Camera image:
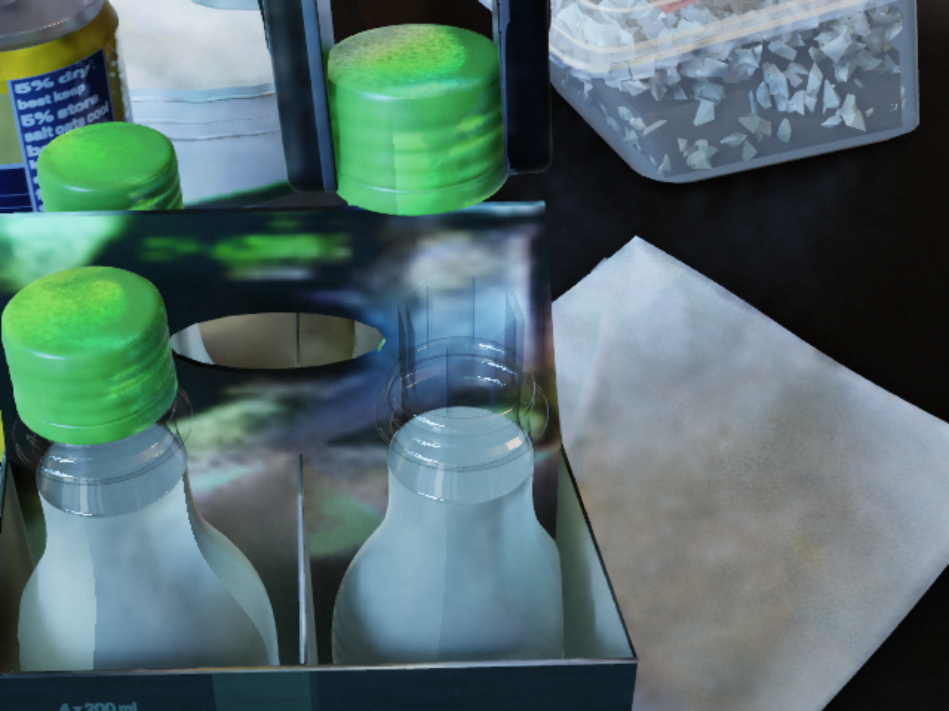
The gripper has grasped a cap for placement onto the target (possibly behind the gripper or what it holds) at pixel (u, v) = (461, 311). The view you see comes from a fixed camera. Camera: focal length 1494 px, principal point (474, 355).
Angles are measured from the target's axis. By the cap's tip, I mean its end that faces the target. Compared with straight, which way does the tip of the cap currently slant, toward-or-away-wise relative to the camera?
Toward the camera

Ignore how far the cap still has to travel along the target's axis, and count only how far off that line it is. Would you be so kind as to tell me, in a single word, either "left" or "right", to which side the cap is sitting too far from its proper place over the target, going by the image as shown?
left

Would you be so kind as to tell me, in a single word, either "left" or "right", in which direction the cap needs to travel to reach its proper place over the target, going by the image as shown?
right

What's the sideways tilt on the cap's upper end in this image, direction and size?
Left, 1.5°

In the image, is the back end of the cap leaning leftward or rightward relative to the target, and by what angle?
Leftward, 1.5°

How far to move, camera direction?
10.1 mm away from the camera.

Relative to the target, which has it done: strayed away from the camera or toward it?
toward

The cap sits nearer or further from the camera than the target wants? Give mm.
Nearer, 10.1 mm.
